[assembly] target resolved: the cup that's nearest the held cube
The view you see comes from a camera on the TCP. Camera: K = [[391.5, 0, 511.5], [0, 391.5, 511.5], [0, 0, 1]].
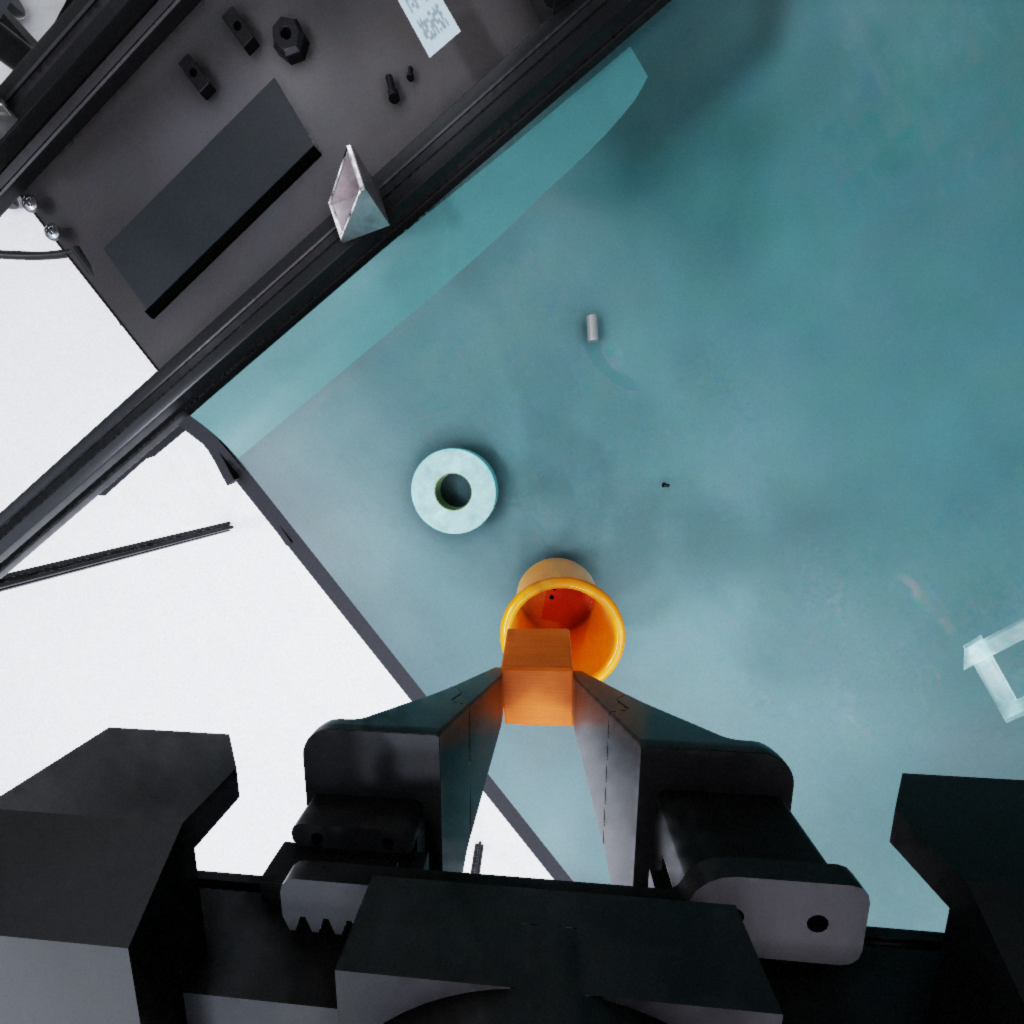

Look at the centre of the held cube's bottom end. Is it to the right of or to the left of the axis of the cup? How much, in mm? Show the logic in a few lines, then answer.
Leading end at (539, 653), cup at (562, 638)
Gap along the axis ≈ 22.8 mm
Pushed straight in, it lands at (538, 629)
Its miss has a component of 22.5 px to the left
Scale that way ≈ 2.1 px/mm
Offset = 22.5 / 2.1 = 10.7 mm
=> 10.7 mm left

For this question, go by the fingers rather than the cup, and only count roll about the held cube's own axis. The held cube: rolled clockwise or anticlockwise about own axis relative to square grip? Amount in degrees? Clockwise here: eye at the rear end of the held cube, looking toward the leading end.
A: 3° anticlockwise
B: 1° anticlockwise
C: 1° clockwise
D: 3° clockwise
A

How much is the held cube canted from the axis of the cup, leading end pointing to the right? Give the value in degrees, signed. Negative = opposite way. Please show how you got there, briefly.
Leading end at (539, 653)
20 mm back along its center line: (538, 688)
If it were straight, that would be at (539, 681)
The difference has a component of 1.9 px to the left
At about 2.69 px/mm, that's 1.9 / 2.69 = 0.7 mm
Its rear end leans asin(0.7 / 20) = 2° that way, so its leading end points to the right
=> 2

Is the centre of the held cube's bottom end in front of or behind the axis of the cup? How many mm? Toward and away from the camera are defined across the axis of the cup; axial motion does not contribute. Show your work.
Leading end at (539, 653), cup at (562, 638)
Gap along the axis ≈ 22.8 mm
Pushed straight in, it lands at (538, 629)
Its miss has a component of 10.4 px toward the viewer
Scale that way ≈ 1.96 px/mm
Offset = 10.4 / 1.96 = 5.3 mm
=> 5.3 mm in front

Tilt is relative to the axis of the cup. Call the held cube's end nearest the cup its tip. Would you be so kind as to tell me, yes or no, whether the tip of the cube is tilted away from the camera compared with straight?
No

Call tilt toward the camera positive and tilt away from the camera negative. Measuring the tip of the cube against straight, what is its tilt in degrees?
+8°
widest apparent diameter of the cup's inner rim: 107 px
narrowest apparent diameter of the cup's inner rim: 99 px
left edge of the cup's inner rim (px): (509, 640)
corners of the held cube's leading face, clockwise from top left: (507, 627), (569, 627), (570, 679), (510, 678)
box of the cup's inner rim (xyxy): [509, 587, 616, 687]
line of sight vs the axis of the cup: 27°
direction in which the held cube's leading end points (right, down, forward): [0.09, -0.30, 0.95]
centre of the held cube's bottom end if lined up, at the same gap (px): (565, 664)
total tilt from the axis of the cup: 8°
